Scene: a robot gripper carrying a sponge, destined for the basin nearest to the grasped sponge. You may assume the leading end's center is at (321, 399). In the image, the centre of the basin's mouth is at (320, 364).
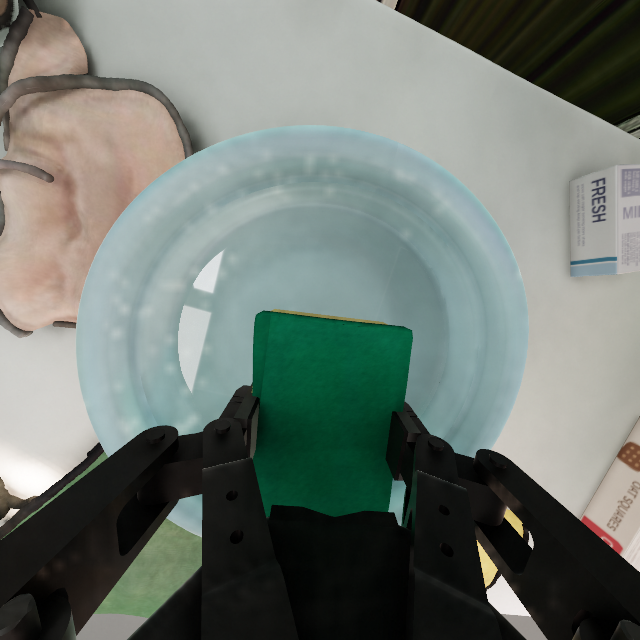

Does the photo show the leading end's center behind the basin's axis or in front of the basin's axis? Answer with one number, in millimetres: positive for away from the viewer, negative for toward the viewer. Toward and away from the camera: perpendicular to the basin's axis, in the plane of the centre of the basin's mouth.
9.7
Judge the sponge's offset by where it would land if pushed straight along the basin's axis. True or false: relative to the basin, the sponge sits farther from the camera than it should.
True
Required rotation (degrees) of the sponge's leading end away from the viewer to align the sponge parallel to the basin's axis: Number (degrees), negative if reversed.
-5
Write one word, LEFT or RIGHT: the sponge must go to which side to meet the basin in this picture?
RIGHT
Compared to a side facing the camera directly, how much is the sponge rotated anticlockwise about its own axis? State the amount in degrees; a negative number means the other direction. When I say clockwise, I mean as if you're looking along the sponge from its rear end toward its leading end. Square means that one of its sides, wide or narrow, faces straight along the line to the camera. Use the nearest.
-8
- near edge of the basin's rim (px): (275, 184)
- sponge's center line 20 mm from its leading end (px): (322, 418)
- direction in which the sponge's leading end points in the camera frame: [-0.02, -0.14, 0.99]
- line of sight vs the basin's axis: 23°
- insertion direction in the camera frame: [-0.11, -0.20, 0.97]
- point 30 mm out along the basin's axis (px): (326, 385)
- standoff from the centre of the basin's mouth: 25.0 mm
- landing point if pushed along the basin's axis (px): (316, 379)
